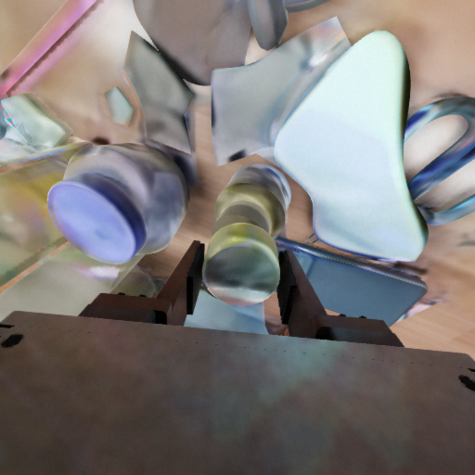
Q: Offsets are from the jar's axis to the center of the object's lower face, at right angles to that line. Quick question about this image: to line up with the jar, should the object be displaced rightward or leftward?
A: It should be displaced leftward.
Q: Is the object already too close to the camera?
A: No
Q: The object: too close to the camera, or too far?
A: Too far
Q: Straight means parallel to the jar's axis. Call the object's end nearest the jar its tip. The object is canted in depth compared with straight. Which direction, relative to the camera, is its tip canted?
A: Away from the camera
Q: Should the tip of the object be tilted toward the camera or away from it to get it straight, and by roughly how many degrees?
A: Toward the camera, 10°
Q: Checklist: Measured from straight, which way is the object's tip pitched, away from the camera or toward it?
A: The tip is pitched 10° away from the camera.
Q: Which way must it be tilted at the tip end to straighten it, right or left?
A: right
